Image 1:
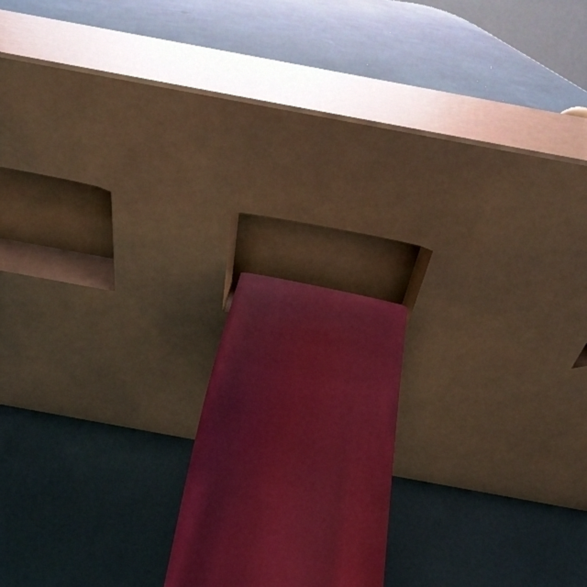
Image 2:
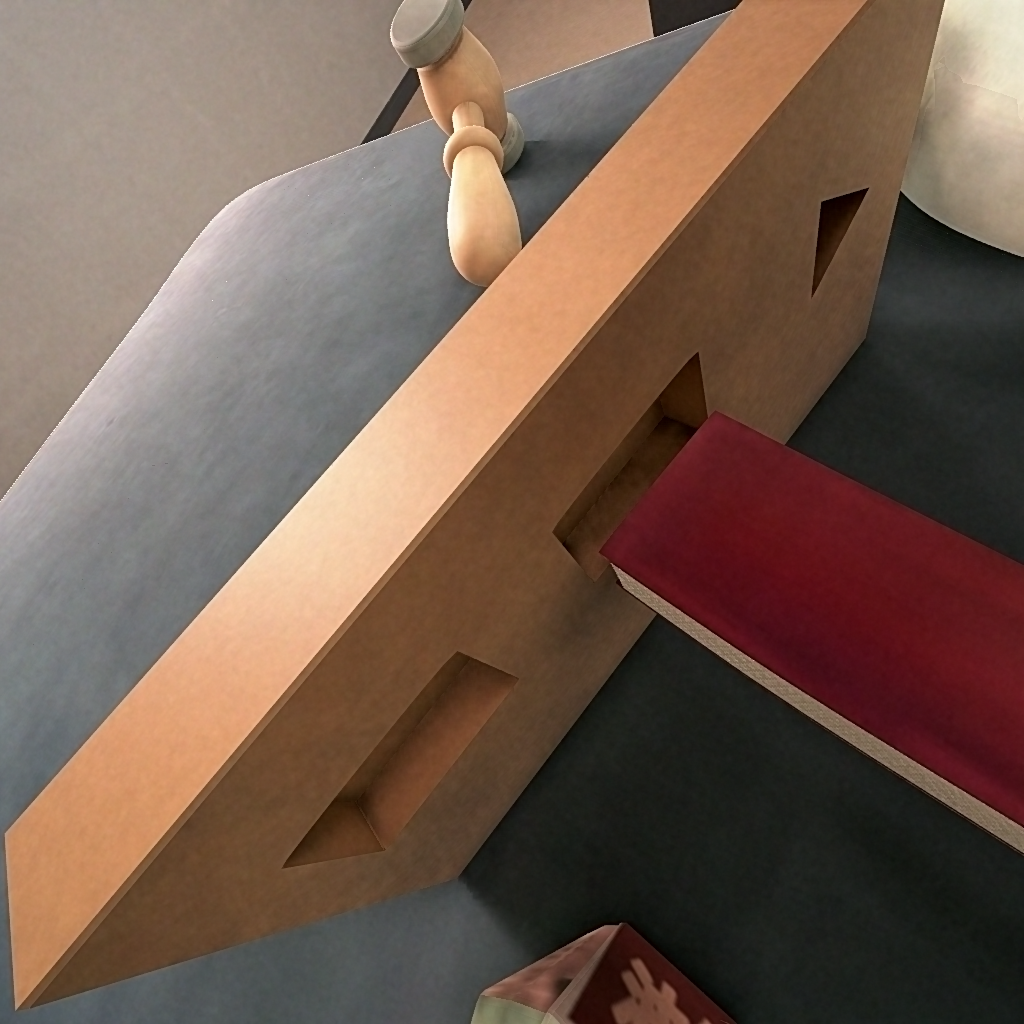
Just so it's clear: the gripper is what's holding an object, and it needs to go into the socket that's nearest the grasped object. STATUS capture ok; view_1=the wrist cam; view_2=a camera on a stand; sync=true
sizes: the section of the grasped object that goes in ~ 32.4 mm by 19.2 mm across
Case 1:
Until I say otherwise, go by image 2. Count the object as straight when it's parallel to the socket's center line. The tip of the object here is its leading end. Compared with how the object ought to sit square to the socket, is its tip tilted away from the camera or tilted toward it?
Toward it
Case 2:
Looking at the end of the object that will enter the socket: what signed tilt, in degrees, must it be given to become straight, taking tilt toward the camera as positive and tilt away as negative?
-4°
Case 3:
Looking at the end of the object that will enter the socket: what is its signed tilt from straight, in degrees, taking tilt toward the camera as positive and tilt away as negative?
4°
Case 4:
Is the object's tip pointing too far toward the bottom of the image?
No
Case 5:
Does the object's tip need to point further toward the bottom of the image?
Yes
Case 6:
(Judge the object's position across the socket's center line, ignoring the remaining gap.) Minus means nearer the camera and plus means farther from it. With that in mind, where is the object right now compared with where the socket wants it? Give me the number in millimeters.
+8.3 mm
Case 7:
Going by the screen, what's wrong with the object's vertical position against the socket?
It's low
